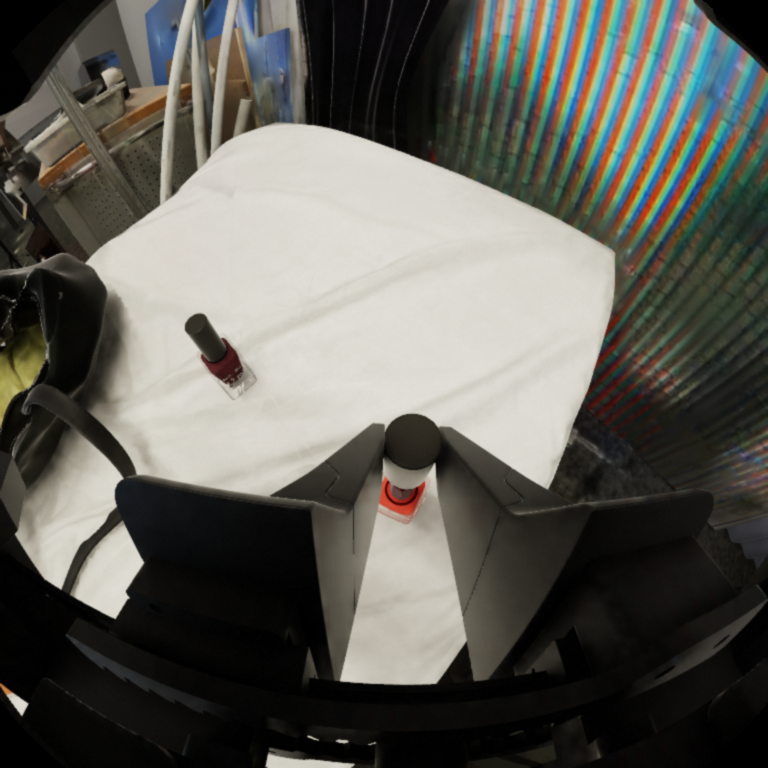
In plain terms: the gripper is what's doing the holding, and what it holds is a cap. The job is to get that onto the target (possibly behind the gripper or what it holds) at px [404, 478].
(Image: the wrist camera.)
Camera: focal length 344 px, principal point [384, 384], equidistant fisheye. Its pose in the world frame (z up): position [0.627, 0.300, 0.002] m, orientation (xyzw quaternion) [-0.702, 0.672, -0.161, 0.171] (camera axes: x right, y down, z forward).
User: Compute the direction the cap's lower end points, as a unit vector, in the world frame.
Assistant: [0.01, 0.00, -1.00]
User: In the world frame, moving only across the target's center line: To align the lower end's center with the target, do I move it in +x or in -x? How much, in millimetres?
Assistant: +x, 2.2 mm
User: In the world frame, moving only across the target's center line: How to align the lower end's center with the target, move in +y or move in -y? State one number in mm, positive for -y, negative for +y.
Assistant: 0.8
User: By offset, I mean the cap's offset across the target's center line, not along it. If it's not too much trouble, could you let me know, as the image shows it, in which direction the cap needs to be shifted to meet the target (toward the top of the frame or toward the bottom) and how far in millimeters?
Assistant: Toward the top of the frame, 2.2 mm
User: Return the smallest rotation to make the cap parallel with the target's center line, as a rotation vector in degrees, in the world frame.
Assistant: [0, 0, 0]
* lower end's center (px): [406, 467]
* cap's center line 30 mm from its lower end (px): [412, 445]
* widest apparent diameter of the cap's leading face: 45 px
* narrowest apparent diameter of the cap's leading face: 43 px
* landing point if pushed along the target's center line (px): [402, 482]
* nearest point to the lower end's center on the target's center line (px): [408, 461]
